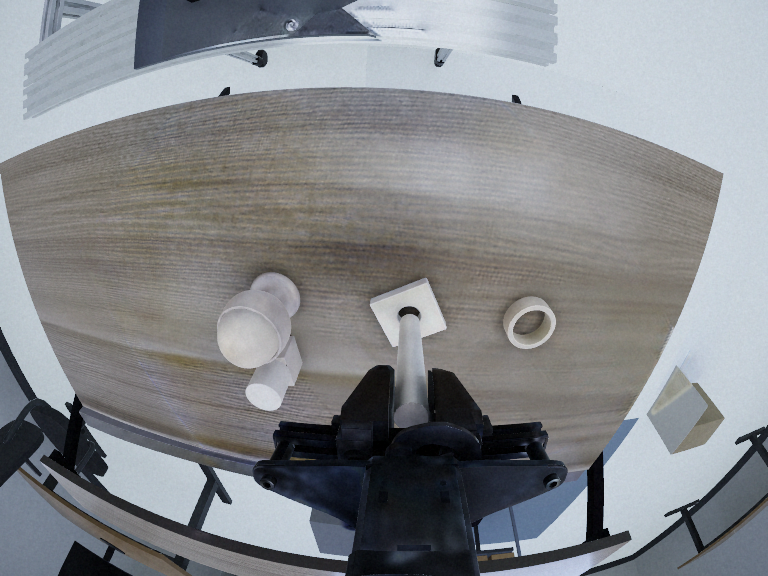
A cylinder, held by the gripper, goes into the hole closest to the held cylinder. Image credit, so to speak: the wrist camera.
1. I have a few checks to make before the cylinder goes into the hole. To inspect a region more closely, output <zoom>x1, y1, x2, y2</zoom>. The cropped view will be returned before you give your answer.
<zoom>350, 260, 470, 380</zoom>
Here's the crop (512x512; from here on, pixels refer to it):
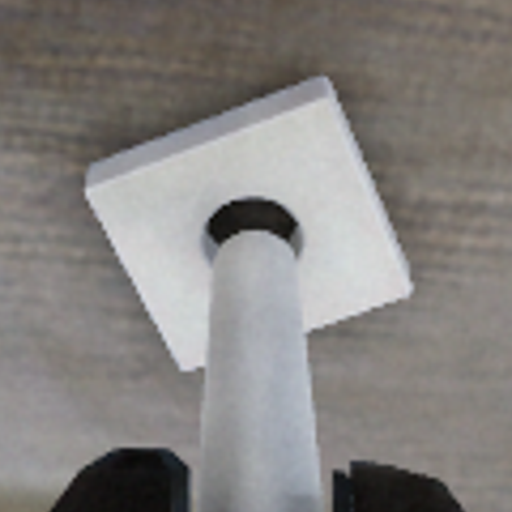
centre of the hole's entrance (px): (252, 241)
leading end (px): (254, 270)
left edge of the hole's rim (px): (202, 243)
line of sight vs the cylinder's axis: 18.8°
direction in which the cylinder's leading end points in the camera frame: [0.05, -0.22, 0.97]
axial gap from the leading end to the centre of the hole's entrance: 4.9 mm
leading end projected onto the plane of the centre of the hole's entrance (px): (253, 255)

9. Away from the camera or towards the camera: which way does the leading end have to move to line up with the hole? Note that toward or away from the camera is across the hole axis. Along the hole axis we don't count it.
towards

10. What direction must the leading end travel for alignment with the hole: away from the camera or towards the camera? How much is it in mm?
2.9 mm towards

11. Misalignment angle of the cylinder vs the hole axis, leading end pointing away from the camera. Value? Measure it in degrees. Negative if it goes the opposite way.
14.3

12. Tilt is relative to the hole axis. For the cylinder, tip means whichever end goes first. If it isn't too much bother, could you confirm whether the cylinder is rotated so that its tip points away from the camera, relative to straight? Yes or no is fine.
Yes

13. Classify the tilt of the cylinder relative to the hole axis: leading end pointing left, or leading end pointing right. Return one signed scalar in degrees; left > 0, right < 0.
0.6
